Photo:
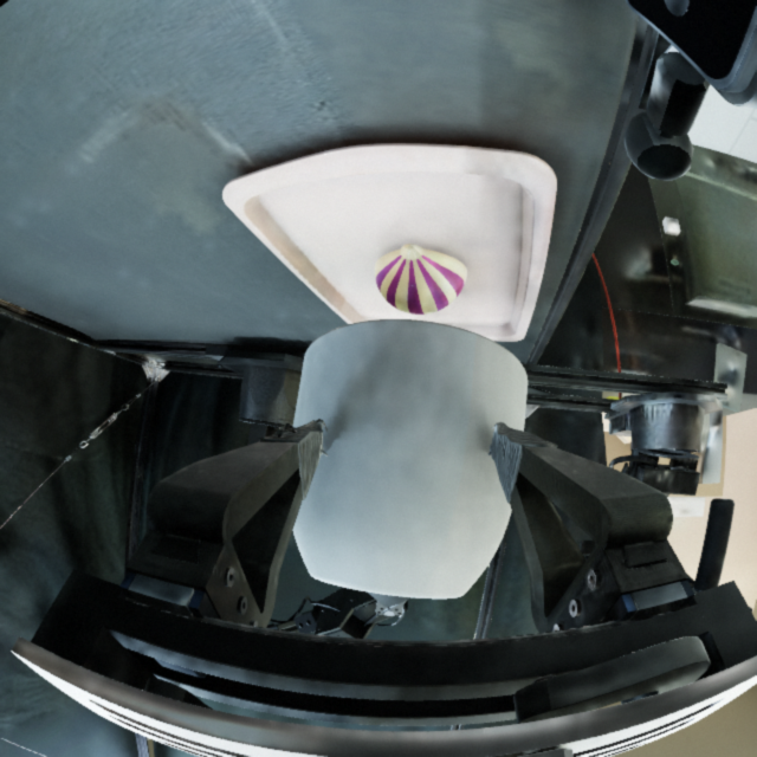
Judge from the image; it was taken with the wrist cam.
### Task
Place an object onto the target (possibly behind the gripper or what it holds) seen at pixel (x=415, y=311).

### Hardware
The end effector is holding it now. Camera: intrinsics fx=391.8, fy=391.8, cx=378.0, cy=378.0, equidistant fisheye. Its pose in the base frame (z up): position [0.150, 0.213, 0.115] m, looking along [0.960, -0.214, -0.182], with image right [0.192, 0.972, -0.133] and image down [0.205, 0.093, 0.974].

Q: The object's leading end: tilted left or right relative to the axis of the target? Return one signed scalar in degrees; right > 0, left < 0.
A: 0

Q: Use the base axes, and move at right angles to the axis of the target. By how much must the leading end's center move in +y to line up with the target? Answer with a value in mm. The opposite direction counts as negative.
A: -3.9

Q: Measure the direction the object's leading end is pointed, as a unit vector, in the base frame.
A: [0.26, -0.04, -0.97]

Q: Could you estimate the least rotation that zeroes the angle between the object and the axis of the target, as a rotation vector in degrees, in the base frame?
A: [2, 15, 0]

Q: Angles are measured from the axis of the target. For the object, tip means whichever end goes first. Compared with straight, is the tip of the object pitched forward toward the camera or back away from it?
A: The tip is pitched back away from the camera.
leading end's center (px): (414, 381)
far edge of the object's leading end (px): (409, 419)
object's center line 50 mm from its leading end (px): (404, 468)
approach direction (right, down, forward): [0.13, -0.97, 0.18]
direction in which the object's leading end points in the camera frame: [0.14, -0.89, 0.43]
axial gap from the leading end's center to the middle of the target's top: 41.4 mm
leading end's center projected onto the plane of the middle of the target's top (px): (422, 311)
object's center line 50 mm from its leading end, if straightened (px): (403, 470)
